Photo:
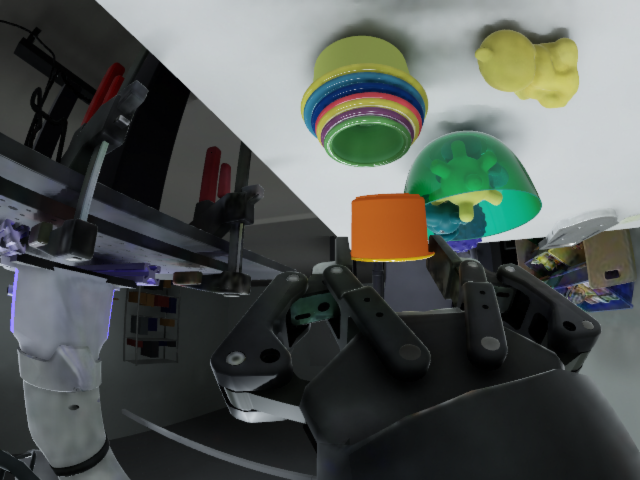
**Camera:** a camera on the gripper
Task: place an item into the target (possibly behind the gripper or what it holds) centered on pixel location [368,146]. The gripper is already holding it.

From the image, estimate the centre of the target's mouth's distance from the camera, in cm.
18.5 cm
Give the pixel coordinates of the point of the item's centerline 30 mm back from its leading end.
(389, 249)
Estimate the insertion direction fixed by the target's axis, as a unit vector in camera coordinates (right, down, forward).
[0.01, -0.96, 0.27]
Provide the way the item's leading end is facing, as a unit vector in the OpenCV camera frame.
[-0.04, -1.00, -0.06]
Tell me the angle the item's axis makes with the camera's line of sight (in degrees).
85°
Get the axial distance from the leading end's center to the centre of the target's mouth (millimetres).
35.1 mm
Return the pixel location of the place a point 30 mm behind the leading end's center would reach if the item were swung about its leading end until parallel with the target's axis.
(391, 247)
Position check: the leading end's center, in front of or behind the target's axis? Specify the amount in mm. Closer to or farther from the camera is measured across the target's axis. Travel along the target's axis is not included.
in front, 0.5 mm
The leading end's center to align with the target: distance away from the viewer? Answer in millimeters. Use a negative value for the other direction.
0.5
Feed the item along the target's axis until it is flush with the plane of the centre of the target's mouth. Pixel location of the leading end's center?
(382, 145)
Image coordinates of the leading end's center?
(387, 196)
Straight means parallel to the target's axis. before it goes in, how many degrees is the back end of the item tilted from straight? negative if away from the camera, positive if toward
-19°
